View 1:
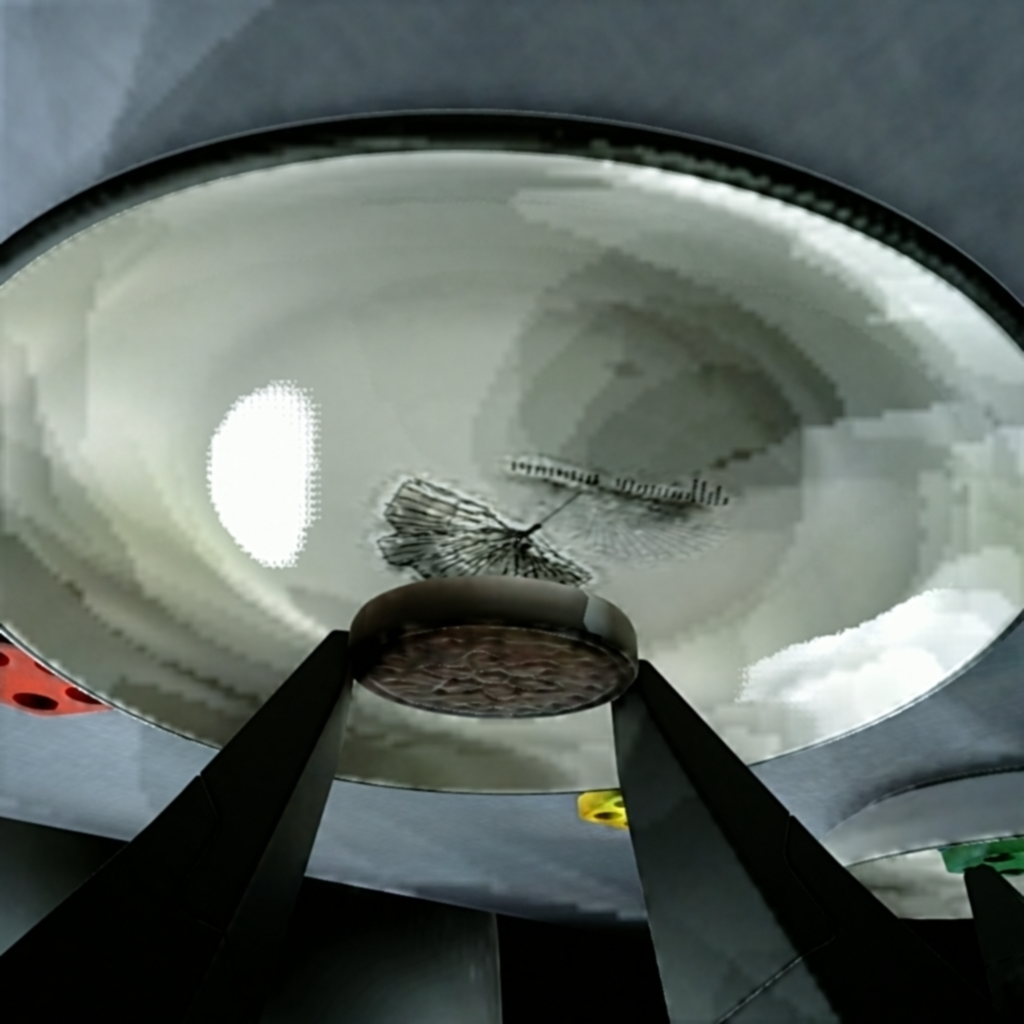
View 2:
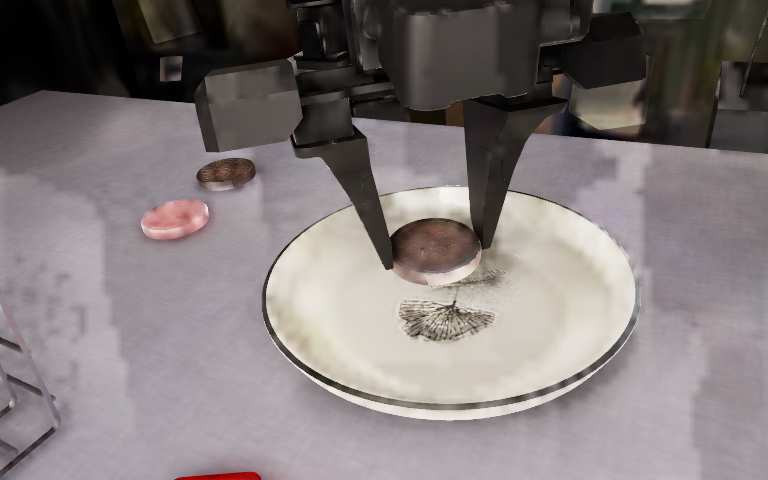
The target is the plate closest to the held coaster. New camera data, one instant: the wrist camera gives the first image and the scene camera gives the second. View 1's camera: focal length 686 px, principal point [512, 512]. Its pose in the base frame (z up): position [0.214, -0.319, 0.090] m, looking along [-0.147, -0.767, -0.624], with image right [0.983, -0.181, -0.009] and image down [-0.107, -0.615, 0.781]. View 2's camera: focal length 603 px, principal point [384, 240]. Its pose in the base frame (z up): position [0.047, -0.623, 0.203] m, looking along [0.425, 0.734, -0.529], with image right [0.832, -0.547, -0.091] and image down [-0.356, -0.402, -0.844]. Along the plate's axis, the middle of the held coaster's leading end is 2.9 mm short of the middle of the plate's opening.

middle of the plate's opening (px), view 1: [497, 646]
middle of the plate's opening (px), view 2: [443, 269]
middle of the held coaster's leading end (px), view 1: [493, 635]
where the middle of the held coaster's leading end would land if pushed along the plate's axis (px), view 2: [433, 260]

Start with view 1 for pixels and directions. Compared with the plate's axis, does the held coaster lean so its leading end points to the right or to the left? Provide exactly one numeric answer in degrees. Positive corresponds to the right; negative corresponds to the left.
+1
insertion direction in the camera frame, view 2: [0.09, 0.84, 0.53]
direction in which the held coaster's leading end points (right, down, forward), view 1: [0.03, -0.84, 0.55]
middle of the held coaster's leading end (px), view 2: [433, 255]
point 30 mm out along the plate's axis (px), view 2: [440, 216]
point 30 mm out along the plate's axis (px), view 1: [493, 823]
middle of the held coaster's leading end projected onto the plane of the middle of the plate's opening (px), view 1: [494, 619]

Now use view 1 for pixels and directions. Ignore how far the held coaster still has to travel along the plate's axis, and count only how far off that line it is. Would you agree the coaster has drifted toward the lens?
Yes

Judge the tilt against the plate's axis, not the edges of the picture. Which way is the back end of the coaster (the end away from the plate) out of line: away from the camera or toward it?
Away from the camera
